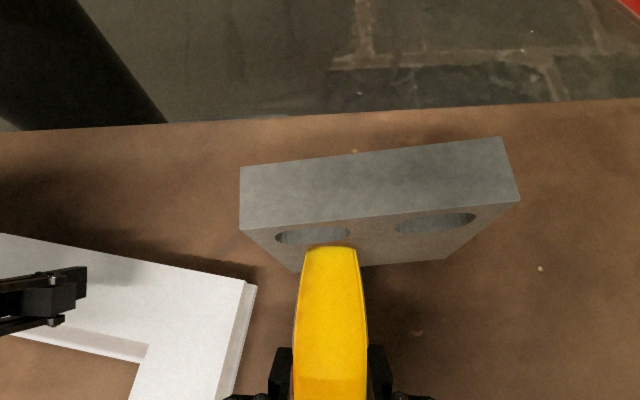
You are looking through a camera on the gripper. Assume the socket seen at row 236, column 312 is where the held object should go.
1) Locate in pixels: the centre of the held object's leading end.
(330, 247)

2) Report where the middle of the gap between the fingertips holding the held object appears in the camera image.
(329, 362)

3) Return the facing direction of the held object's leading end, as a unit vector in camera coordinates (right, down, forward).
[0.02, -0.89, 0.46]

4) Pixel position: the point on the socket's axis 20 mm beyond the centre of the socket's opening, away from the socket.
(316, 283)

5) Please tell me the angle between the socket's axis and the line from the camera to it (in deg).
75

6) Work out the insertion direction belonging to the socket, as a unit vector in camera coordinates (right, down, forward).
[-0.08, -0.93, 0.36]

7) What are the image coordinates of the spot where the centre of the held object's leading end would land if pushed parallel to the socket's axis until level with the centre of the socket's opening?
(330, 245)

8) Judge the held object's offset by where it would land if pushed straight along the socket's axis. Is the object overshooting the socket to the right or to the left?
right

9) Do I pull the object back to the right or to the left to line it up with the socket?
left

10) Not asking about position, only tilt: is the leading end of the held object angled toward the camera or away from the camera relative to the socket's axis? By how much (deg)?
6° away

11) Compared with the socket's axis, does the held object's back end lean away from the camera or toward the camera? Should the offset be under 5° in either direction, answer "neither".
Toward

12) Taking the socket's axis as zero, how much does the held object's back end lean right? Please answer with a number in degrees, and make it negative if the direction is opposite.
-5

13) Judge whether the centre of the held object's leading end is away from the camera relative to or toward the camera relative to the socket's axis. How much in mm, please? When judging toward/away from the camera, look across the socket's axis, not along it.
19.7 mm away

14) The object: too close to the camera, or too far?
Too far

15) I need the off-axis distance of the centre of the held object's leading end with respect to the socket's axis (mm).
21.2
